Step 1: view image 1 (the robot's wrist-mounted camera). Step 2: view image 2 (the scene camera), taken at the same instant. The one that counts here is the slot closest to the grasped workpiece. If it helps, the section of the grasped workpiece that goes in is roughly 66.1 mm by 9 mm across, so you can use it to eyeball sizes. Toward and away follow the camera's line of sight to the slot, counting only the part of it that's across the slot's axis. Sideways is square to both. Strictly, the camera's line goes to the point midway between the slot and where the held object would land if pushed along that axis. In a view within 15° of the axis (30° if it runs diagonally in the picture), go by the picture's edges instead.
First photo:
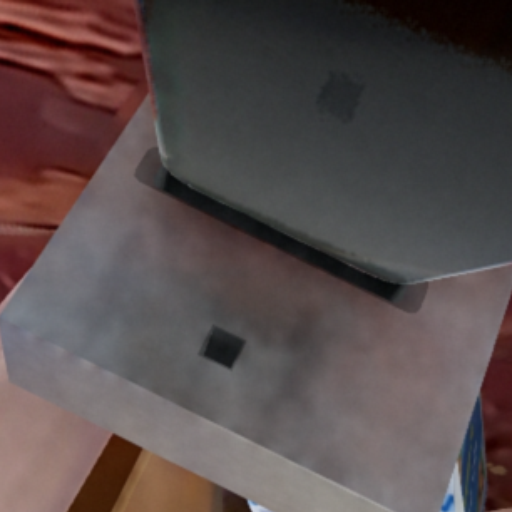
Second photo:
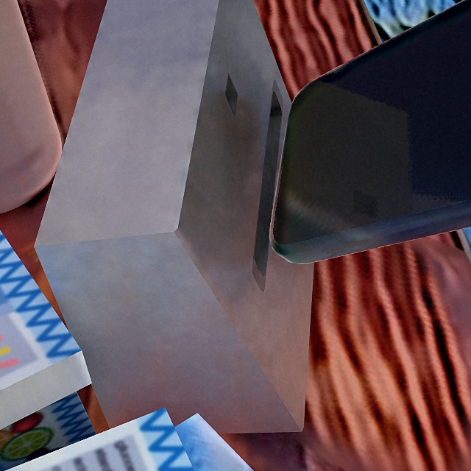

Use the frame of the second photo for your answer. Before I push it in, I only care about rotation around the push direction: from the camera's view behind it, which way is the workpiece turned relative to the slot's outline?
Counterclockwise
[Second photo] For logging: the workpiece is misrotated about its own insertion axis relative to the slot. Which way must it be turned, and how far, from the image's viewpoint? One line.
clockwise 2 degrees
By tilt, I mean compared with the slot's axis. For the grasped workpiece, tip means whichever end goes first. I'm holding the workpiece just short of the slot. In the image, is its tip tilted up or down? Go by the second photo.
Down
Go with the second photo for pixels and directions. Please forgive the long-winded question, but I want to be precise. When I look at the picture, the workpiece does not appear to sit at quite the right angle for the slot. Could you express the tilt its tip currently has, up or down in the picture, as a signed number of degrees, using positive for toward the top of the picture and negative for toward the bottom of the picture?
-12°
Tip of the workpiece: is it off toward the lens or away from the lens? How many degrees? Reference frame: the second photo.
Away from the lens, 22°
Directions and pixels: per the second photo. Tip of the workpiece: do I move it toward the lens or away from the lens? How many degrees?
Toward the lens, 22°
